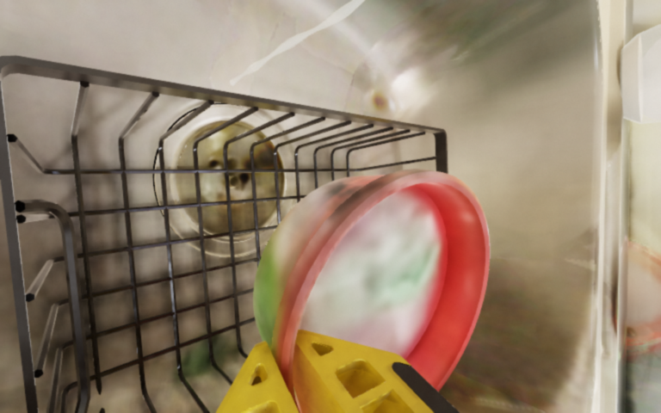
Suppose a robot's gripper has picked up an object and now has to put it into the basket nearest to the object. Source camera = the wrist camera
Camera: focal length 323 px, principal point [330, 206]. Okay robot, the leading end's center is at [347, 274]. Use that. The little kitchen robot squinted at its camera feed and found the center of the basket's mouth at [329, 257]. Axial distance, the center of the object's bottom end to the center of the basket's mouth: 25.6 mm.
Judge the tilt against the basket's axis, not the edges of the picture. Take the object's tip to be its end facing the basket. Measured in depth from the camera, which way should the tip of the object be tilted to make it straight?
Toward the camera
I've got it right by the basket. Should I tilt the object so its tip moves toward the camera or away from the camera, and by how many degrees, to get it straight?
Tip toward the camera, 4.0°
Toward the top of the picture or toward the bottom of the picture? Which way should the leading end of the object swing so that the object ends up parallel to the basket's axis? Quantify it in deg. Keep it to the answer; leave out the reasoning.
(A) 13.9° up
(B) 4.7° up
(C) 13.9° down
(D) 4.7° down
C
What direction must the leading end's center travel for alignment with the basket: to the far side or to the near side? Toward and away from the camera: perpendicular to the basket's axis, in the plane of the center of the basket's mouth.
Far side
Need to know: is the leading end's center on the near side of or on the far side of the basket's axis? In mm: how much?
9.8 mm to the near side
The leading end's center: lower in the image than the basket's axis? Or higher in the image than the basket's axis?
Lower
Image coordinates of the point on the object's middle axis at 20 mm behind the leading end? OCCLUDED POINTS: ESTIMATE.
[374, 291]
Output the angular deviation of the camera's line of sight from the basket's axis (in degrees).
44.1
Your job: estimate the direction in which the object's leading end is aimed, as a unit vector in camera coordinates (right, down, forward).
[-0.57, -0.22, 0.79]
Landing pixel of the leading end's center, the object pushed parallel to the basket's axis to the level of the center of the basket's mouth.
[314, 266]
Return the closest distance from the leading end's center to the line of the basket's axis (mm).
12.0
